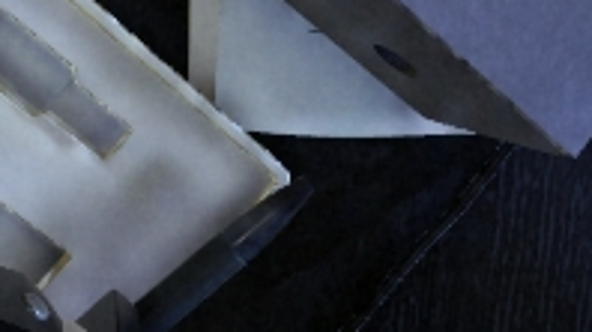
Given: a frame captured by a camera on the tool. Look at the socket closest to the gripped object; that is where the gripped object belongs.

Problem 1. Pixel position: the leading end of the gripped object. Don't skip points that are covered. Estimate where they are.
(309, 182)

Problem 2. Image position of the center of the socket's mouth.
(396, 62)

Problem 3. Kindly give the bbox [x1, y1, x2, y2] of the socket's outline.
[373, 44, 420, 79]

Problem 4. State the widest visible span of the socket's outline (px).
57

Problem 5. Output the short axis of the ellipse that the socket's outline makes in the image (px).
13

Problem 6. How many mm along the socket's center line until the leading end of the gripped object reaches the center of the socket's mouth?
32.7 mm

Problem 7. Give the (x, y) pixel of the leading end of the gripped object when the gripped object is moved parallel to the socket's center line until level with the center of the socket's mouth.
(399, 61)

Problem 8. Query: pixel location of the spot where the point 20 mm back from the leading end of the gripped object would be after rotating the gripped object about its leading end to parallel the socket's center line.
(254, 256)

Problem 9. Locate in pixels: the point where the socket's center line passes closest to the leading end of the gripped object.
(308, 181)

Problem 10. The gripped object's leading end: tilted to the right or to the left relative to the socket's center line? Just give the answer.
Right

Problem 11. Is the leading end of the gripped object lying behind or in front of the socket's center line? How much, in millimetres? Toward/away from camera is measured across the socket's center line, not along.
Unclear from this view: somewhere between 11.0 mm in front and 2.0 mm behind. A closer look or another angle would help.

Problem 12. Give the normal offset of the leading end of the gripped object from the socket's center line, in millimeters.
1.7
